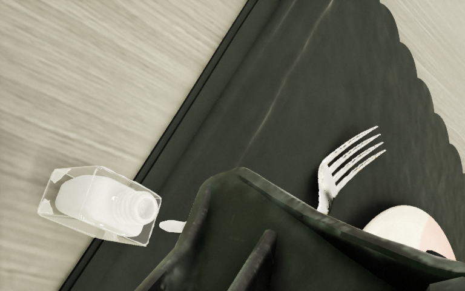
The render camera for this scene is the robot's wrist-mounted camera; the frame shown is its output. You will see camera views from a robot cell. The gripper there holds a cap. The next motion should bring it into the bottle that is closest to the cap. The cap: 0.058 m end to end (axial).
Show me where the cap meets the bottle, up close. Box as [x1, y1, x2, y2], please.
[80, 140, 210, 270]
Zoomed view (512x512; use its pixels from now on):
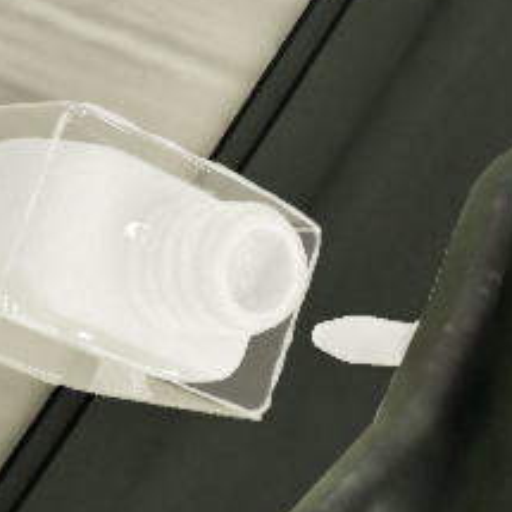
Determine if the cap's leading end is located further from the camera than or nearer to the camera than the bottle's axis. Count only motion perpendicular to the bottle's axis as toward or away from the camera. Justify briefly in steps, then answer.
Leading end at [323, 335], bottle at [262, 270]
Gap along the axis ≈ 14.8 mm
Pushed straight in, it lands at [212, 325]
Its miss has a component of 44.9 px nearer to the camera
Scale that way ≈ 9.34 px/mm
Offset = 44.9 / 9.34 = 4.8 mm
=> nearer
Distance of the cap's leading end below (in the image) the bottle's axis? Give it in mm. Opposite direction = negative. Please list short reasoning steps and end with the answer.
Leading end at [323, 335], bottle at [262, 270]
Gap along the axis ≈ 14.8 mm
Pushed straight in, it lands at [212, 325]
Its miss has a component of 58.3 px toward the bottom of the picture
Scale that way ≈ 11.79 px/mm
Offset = 58.3 / 11.79 = 4.9 mm
=> +4.9
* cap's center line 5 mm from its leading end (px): [363, 339]
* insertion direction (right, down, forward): [-0.73, 0.04, 0.69]
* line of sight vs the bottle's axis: 38°
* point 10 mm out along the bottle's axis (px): [336, 274]
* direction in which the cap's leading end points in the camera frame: [-0.71, 0.02, 0.70]
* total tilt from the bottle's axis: 2°
